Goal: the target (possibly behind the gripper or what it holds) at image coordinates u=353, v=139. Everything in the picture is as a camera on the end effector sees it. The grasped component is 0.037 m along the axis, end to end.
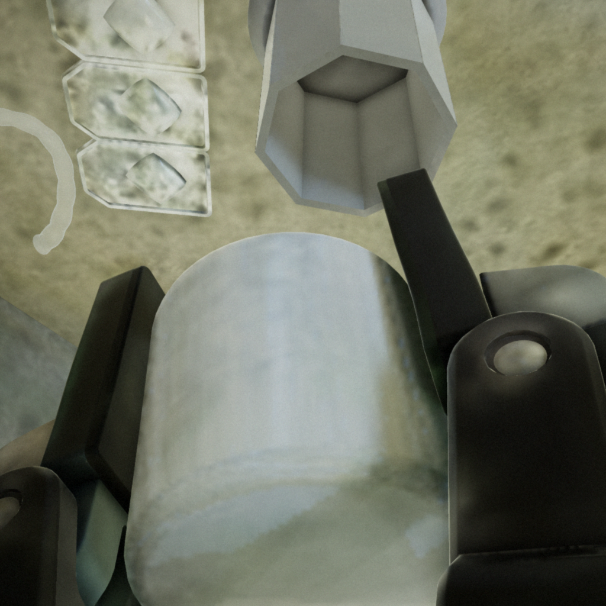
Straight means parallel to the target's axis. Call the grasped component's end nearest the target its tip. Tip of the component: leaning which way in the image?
Left
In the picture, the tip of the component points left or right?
left
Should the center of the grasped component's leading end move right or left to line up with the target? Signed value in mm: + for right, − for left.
9
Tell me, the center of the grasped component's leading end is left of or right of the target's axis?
left
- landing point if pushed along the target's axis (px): (293, 201)
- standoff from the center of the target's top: 28 mm
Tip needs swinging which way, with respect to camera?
Toward the camera.
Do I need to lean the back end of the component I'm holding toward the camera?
No.
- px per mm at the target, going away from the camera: 5.7
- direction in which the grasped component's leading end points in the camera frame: [-0.05, -0.60, 0.80]
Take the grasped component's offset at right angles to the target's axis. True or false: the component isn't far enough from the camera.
False
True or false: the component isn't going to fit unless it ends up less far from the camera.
True
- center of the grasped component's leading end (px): (288, 335)
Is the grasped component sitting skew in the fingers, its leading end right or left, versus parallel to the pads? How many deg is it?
right, 1°
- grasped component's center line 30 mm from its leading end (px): (298, 524)
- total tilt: 10°
